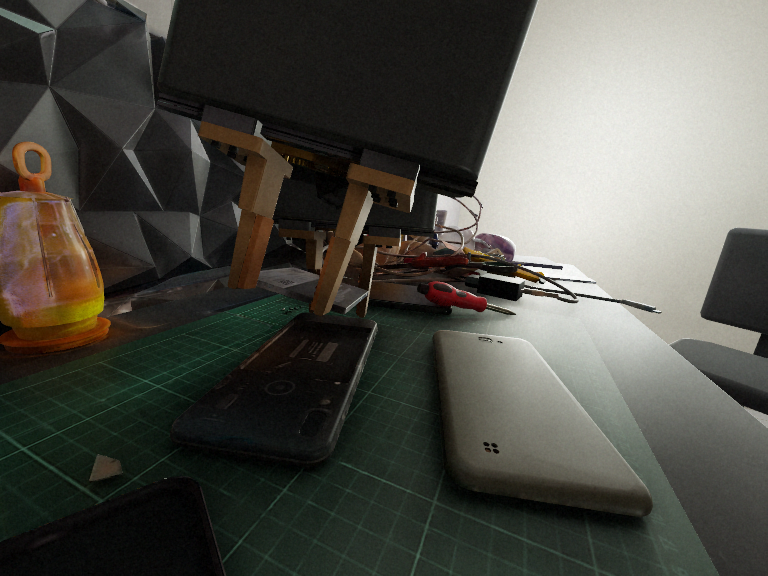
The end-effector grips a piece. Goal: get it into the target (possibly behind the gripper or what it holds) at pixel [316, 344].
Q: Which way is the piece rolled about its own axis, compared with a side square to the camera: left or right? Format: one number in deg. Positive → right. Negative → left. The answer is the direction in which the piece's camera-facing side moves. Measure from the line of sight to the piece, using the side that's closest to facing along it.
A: -15.7
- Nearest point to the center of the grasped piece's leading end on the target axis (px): (317, 288)
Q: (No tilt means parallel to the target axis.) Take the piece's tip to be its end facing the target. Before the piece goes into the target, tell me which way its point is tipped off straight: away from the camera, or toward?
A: Toward
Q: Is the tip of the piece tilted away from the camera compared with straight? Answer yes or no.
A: no
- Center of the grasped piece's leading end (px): (313, 289)
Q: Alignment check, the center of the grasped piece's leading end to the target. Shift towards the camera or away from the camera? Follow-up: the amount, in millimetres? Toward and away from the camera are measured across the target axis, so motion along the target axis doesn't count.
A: Away, 2 mm
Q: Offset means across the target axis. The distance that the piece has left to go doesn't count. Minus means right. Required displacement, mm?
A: -3 mm
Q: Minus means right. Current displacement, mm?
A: 3 mm
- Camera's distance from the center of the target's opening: 22.0 cm
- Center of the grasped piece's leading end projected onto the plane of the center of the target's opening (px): (311, 346)
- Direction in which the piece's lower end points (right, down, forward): [-0.29, 0.95, 0.13]
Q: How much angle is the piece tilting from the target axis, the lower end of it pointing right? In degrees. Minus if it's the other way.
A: -13.6
